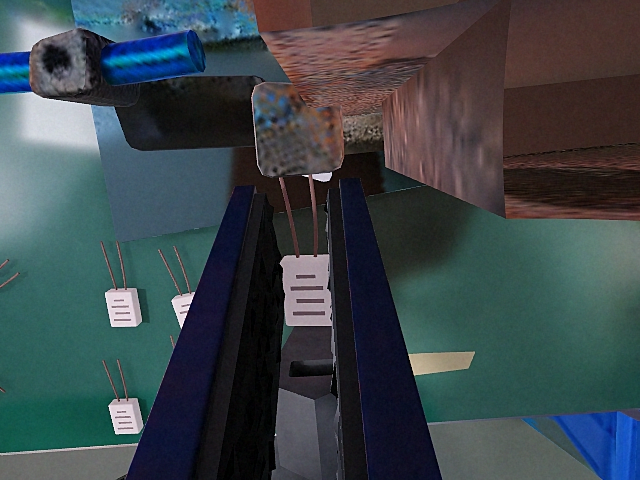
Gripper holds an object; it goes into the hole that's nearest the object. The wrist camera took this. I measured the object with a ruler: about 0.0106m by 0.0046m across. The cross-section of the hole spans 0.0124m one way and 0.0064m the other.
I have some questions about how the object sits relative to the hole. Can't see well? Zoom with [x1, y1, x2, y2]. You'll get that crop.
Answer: [120, 130, 460, 470]
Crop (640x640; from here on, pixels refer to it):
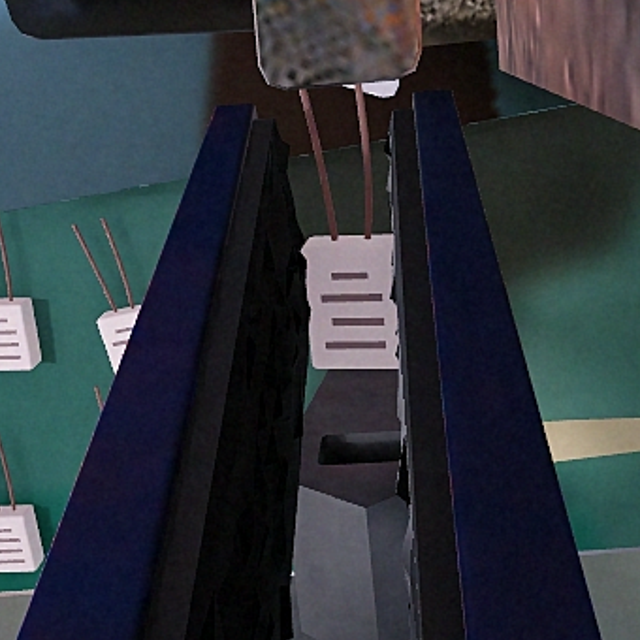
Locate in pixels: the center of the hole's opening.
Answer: [369, 447]
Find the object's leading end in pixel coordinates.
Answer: [361, 361]
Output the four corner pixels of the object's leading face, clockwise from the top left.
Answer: [320, 352], [409, 352], [405, 371], [311, 371]
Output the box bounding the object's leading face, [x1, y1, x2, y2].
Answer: [311, 352, 409, 371]
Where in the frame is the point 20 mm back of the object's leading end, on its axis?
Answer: [346, 192]
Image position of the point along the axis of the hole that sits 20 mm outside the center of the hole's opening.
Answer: [355, 293]
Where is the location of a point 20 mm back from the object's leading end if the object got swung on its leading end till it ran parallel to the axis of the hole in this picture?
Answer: [345, 192]
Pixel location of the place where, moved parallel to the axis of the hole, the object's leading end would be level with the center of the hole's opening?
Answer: [370, 457]
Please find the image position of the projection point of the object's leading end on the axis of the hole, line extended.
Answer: [361, 353]
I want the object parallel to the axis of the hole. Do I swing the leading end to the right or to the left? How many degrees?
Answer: 0 degrees
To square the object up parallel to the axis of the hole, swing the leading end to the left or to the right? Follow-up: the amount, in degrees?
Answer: 0 degrees
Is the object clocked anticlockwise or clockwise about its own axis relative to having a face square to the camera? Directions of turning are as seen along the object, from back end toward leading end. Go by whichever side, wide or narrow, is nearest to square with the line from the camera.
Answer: Clockwise
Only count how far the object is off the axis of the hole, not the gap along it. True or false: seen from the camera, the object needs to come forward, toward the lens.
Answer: False
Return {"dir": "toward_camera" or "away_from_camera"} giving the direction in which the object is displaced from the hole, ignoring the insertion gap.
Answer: {"dir": "toward_camera"}
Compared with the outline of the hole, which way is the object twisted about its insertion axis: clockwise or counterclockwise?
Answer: It's twisted clockwise.
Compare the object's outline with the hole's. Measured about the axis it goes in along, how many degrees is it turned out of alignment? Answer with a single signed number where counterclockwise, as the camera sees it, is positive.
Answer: -6 degrees
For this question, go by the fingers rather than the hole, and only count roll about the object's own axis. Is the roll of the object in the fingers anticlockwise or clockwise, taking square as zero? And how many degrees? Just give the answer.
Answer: Clockwise, 7 degrees
